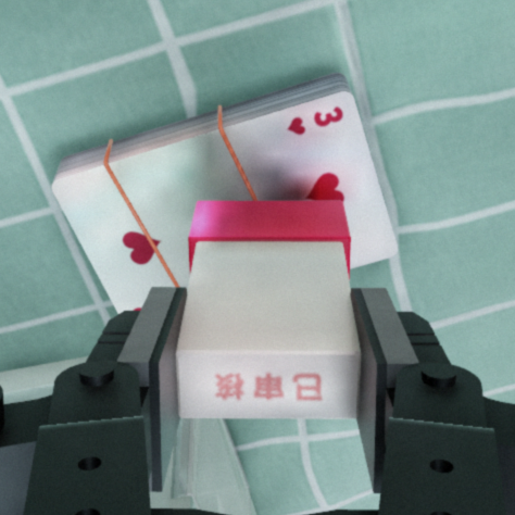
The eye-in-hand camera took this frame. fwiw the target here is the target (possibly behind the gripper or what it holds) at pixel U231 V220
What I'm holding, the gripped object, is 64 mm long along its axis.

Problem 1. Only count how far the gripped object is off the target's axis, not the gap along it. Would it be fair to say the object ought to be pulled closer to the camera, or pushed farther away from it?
pushed
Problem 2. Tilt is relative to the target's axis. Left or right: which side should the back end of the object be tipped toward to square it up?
Right
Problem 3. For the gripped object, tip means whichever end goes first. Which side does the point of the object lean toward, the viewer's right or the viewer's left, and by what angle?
The viewer's right, 3°
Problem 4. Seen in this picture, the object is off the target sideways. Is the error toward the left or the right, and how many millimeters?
Toward the right, 10.2 mm
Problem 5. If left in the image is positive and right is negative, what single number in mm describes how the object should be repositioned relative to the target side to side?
+10.2 mm
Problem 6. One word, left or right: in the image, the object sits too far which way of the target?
right
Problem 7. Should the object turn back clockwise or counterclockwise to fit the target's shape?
counterclockwise
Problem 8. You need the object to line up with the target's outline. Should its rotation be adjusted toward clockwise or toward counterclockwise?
It should be adjusted toward counterclockwise.
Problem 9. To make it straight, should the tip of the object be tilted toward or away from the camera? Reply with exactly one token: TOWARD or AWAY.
TOWARD
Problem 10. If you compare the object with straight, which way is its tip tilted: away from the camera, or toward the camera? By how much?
Away from the camera, 8 degrees
